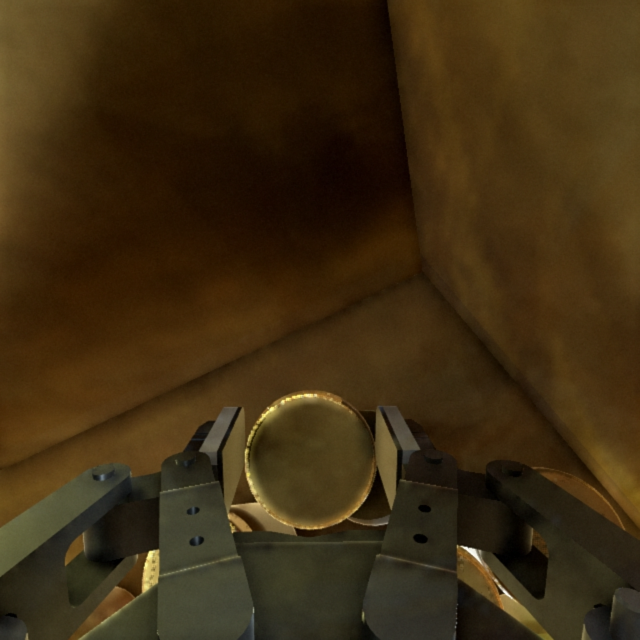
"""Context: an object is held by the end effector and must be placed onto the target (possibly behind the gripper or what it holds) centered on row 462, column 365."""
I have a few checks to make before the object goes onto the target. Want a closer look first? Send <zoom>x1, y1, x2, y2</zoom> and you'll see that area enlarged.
<zoom>150, 330, 450, 630</zoom>
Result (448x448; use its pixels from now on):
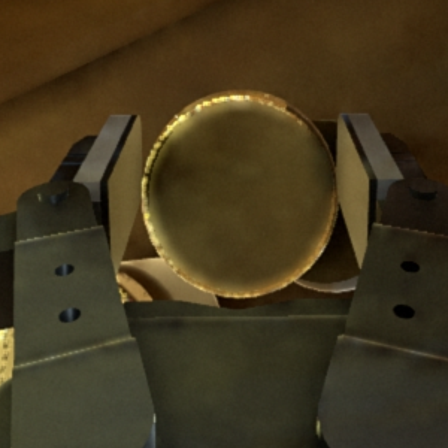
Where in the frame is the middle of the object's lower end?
(240, 187)
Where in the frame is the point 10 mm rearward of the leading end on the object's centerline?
(240, 193)
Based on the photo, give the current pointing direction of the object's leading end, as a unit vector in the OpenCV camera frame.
[-0.01, 0.16, 0.99]
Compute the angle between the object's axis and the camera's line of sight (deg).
8.8°
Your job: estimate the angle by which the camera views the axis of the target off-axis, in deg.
6.4°
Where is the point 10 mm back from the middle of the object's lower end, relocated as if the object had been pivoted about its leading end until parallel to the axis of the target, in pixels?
(231, 184)
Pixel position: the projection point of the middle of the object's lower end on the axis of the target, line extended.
(315, 195)
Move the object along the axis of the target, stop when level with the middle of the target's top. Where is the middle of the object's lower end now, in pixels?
(251, 190)
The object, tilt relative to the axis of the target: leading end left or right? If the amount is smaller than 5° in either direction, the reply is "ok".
Left
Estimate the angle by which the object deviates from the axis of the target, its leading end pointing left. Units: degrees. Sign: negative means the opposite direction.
12.3
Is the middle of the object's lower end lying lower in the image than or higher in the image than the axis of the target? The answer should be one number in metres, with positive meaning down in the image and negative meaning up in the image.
-0.0024
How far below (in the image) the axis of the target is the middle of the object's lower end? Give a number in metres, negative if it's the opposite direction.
-0.0024
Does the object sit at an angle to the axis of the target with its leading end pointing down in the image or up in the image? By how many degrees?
Up, 12.3°
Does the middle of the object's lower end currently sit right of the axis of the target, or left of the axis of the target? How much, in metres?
Left, 0.0199 m
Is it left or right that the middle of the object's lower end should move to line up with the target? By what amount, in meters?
Right, 0.0199 m
